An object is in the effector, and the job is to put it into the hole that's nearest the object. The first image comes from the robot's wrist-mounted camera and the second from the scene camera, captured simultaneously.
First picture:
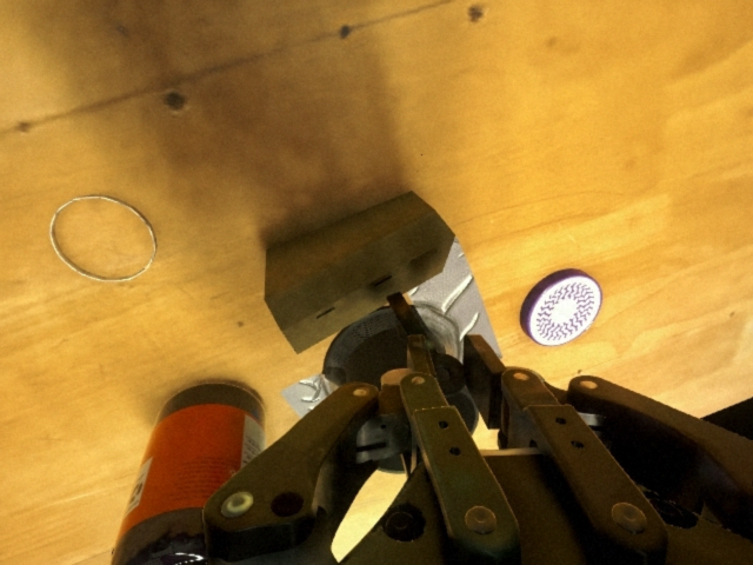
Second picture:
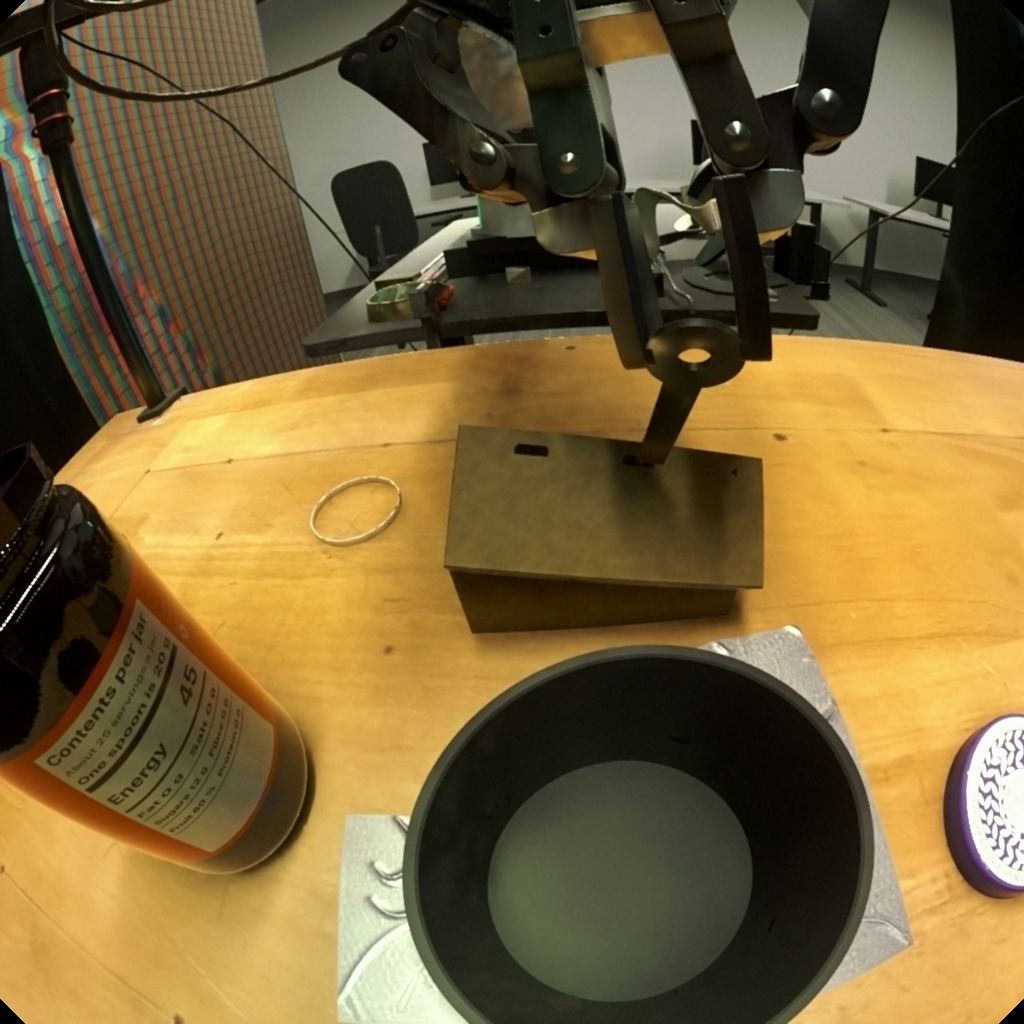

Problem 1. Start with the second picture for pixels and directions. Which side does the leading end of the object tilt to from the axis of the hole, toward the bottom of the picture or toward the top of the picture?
Down

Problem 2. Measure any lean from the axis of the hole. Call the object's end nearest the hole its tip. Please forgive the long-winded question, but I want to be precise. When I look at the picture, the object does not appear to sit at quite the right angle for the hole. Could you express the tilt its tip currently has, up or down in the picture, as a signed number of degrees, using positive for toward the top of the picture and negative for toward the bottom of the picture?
-12°

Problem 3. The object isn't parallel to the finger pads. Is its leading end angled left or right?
Left

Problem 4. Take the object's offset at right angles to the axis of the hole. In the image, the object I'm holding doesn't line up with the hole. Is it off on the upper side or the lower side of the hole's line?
lower

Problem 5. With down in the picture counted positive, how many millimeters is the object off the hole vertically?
2.3 mm

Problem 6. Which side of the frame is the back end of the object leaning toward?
Left
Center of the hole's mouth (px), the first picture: (383, 280)
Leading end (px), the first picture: (392, 293)
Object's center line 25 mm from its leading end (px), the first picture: (417, 333)
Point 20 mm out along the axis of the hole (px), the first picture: (405, 312)
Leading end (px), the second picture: (649, 461)
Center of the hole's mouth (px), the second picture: (639, 460)
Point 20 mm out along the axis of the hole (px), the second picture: (660, 440)
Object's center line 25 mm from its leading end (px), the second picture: (670, 413)
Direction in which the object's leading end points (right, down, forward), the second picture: [0.04, 0.37, 0.93]
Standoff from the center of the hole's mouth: 7.8 mm
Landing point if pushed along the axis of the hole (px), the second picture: (641, 468)
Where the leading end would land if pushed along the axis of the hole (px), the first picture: (384, 281)

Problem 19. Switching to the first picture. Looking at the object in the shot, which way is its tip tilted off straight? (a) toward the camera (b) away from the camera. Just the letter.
b
